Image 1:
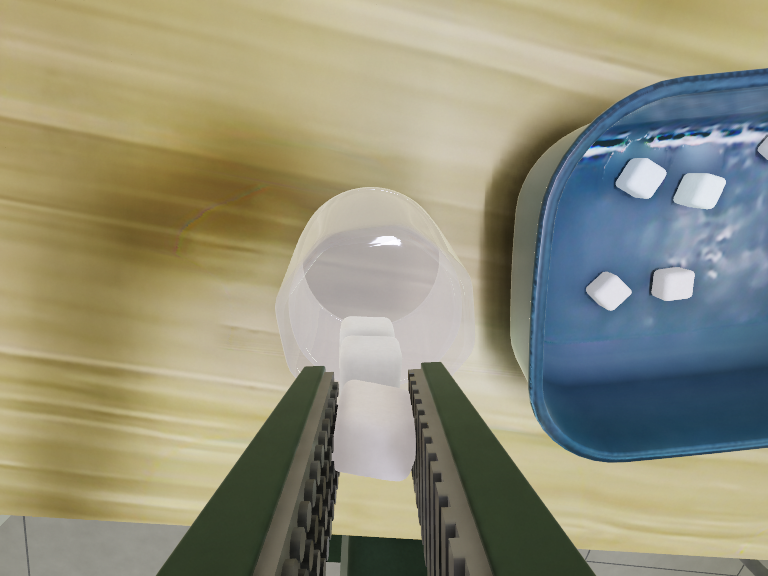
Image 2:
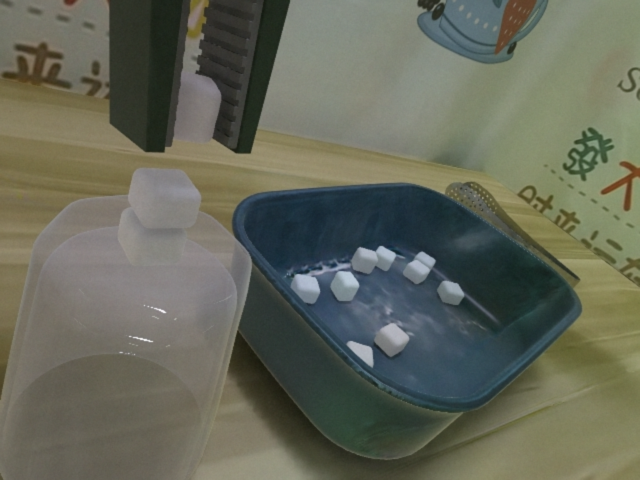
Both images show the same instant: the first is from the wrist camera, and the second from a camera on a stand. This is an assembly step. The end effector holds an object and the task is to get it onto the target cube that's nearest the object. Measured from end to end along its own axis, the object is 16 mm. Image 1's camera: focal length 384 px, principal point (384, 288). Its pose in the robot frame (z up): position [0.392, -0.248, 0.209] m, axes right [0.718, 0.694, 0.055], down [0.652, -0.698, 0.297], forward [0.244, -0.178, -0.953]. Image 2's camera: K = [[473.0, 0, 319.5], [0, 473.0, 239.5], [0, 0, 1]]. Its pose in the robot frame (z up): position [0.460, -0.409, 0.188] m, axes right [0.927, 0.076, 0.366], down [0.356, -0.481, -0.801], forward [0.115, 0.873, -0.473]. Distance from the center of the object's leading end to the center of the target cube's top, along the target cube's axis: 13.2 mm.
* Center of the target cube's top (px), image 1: (370, 381)
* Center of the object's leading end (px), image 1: (374, 404)
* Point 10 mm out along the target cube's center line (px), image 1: (371, 404)
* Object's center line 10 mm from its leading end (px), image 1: (375, 433)
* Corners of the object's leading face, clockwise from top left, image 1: (346, 373), (415, 387), (401, 434), (335, 421)
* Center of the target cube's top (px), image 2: (169, 179)
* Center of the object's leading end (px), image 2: (178, 134)
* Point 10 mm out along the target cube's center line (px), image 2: (177, 148)
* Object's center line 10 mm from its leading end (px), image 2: (185, 100)
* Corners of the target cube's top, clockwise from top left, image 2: (135, 164), (184, 167), (203, 193), (152, 192)
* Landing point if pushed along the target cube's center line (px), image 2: (168, 175)
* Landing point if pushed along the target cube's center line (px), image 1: (373, 374)
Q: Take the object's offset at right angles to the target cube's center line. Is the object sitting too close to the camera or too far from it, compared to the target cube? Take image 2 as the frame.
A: Too far
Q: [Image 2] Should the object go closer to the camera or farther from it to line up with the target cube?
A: Closer
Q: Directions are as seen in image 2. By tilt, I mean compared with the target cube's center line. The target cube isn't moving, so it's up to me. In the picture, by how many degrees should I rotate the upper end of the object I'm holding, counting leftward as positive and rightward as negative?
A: -2.0°
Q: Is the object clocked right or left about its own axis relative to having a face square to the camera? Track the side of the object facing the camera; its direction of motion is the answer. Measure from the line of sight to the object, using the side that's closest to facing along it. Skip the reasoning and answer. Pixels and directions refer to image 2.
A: Right
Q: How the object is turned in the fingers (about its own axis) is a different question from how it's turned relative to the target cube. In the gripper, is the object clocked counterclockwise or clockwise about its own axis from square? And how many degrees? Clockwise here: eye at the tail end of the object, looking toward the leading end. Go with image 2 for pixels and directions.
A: 15.0° clockwise
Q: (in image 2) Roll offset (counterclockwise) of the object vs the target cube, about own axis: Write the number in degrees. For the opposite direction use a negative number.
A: -9.9
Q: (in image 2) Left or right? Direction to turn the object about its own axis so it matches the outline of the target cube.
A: Right
